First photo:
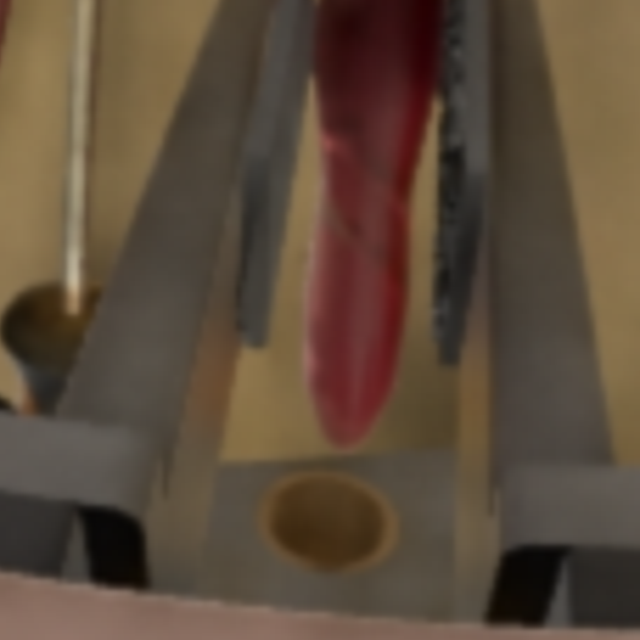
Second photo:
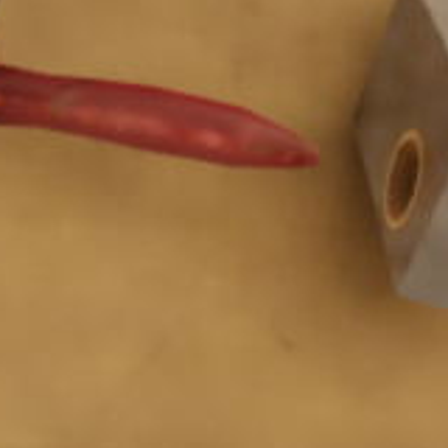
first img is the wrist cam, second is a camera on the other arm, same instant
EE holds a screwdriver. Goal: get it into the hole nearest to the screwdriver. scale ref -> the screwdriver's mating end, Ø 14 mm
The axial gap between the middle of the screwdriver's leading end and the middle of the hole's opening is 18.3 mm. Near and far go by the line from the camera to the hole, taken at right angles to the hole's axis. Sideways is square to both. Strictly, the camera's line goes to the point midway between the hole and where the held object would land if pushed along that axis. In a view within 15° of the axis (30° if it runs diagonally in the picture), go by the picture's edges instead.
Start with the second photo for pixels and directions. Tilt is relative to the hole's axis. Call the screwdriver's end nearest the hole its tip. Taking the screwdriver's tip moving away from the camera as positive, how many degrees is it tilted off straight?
10°
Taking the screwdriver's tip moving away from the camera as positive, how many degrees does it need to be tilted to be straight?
-10°
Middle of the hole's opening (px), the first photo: (327, 520)
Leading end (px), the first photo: (344, 442)
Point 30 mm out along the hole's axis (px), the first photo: (353, 387)
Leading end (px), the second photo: (314, 157)
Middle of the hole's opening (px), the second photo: (402, 179)
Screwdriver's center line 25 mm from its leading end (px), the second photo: (195, 128)
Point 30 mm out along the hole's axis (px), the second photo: (257, 146)
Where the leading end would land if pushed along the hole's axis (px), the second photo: (402, 178)
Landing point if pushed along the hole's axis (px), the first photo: (328, 520)
